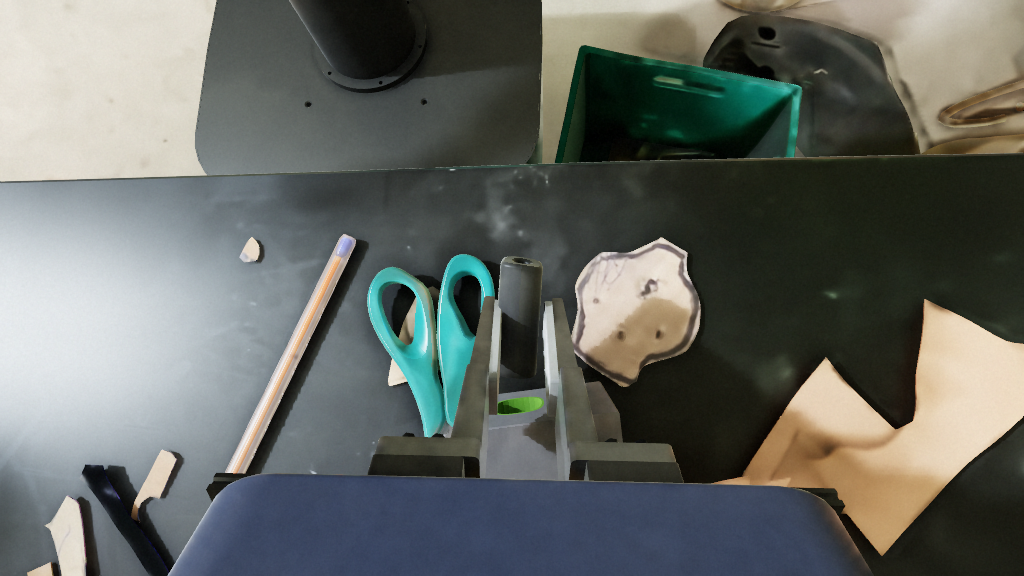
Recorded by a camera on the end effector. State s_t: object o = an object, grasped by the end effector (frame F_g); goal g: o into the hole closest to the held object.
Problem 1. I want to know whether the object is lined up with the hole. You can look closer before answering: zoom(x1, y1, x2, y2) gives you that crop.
zoom(390, 250, 610, 470)
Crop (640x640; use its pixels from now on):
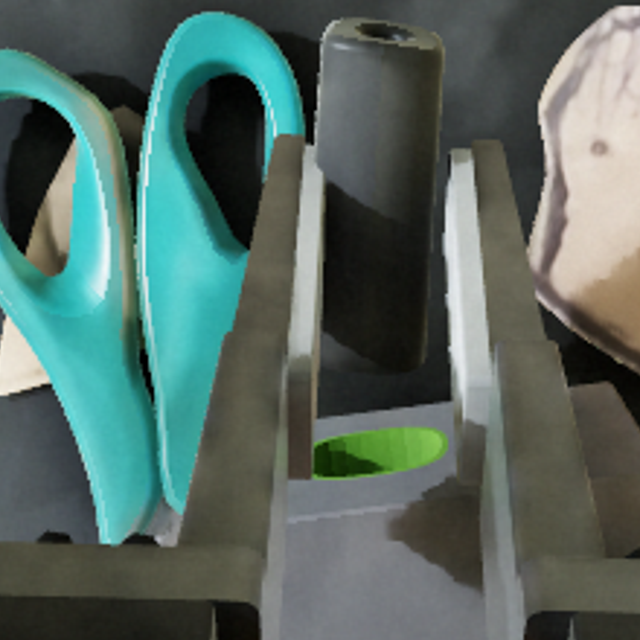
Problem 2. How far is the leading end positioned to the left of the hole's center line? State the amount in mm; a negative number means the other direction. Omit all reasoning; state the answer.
-0.6
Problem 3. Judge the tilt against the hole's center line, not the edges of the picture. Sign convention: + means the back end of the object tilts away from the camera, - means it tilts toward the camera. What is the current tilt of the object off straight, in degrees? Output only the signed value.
-14
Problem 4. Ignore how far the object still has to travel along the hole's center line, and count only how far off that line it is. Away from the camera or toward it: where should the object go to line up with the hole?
Toward it
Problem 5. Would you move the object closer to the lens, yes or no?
Yes
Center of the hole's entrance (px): (372, 452)
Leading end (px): (363, 348)
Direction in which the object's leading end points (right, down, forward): [-0.07, 0.94, 0.33]
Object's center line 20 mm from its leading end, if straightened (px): (345, 216)
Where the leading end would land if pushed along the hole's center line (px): (375, 439)
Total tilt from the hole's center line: 18°
